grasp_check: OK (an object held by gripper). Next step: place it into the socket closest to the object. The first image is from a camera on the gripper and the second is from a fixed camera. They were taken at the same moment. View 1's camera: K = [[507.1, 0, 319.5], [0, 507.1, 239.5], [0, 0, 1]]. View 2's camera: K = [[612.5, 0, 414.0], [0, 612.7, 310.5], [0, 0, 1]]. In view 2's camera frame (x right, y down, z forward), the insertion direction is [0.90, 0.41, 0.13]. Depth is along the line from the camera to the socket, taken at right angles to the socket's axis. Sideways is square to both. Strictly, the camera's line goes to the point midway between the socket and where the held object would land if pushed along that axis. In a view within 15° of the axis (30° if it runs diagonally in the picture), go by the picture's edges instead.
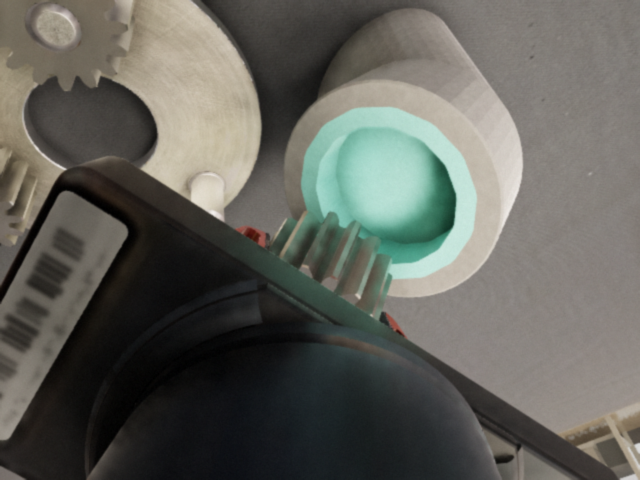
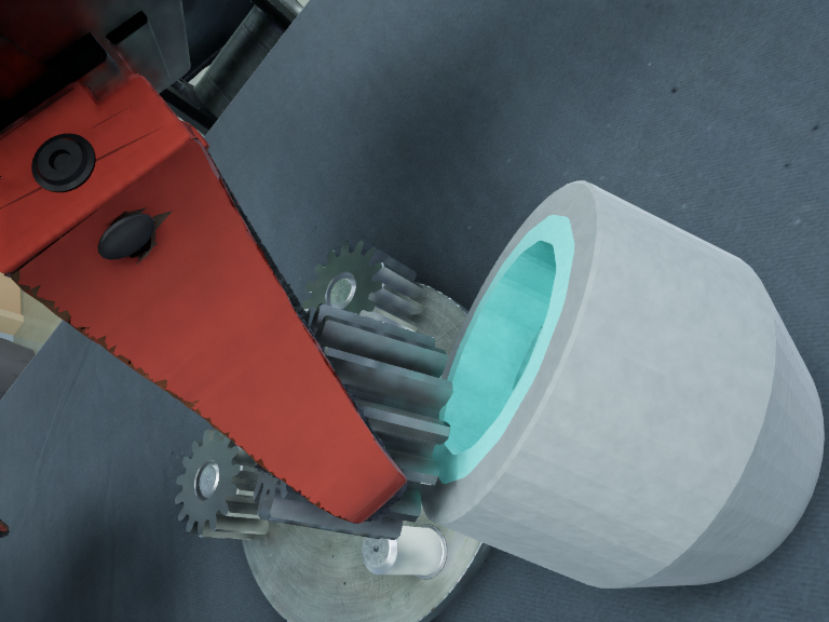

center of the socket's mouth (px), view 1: [382, 199]
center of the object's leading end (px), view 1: [332, 258]
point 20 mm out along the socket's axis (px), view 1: [356, 225]
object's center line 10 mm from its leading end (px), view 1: [323, 279]
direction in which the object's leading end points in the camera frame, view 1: [0.32, -0.65, 0.69]
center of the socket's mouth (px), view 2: [494, 344]
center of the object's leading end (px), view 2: [403, 434]
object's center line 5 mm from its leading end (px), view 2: [382, 429]
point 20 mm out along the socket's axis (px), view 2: [408, 306]
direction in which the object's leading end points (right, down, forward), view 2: [0.89, 0.28, 0.35]
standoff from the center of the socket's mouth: 10 mm
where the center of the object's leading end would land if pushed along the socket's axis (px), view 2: [445, 451]
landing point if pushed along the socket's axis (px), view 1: [344, 245]
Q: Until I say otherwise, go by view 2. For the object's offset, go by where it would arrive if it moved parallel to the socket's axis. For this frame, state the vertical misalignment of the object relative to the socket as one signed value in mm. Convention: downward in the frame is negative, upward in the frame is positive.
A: -25 mm
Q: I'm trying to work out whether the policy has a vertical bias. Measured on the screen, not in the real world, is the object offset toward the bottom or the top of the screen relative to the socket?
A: Bottom
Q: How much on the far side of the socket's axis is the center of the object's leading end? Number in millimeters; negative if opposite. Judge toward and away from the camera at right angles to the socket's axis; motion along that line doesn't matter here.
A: 3
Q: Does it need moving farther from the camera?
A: No.
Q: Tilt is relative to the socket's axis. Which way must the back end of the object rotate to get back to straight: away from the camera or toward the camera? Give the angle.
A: Away from the camera, 13°
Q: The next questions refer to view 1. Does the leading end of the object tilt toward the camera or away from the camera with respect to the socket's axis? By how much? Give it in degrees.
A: 5 degrees toward
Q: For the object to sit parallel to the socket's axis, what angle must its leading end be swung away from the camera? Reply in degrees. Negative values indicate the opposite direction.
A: 5
